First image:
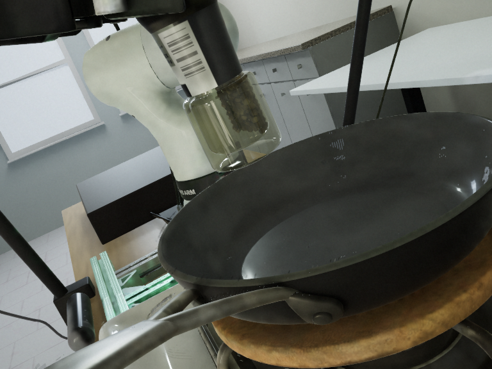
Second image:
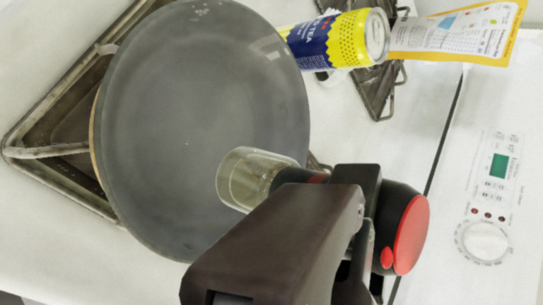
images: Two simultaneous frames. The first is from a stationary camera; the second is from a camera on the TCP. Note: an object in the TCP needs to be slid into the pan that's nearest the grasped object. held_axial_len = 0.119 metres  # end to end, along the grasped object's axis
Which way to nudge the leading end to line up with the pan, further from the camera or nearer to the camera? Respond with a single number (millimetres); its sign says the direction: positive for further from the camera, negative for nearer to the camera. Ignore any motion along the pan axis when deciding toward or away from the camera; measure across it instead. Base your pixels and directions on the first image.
9.8
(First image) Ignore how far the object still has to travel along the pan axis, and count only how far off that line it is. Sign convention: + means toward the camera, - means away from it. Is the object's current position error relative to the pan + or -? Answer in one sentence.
The error is +.
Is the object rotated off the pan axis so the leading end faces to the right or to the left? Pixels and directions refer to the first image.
right
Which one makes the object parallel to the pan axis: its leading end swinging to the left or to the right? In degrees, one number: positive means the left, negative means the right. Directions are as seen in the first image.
3
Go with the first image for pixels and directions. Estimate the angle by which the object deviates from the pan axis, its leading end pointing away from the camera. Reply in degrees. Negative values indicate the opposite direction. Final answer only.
4
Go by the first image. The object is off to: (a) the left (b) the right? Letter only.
a
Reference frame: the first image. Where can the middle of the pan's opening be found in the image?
(319, 180)
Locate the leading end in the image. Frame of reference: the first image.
(248, 154)
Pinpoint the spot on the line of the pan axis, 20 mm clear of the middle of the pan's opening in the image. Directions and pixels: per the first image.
(308, 149)
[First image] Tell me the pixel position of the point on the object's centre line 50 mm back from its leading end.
(209, 72)
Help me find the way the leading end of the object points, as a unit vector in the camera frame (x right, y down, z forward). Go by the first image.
[0.41, 0.84, 0.35]
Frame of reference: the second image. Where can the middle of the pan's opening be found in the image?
(233, 135)
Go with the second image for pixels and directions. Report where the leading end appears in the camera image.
(239, 175)
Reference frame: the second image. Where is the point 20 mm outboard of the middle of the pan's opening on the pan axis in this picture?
(250, 136)
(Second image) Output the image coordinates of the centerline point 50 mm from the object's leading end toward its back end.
(294, 195)
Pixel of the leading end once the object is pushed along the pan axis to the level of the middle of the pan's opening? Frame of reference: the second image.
(210, 170)
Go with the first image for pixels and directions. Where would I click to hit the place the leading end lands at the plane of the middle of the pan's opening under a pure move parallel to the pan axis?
(268, 205)
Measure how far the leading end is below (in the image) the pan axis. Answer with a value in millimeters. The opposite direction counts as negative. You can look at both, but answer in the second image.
29.1
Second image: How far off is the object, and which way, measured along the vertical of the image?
29.1 mm toward the bottom
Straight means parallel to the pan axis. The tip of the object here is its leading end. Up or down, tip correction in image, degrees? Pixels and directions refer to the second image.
Down 5°
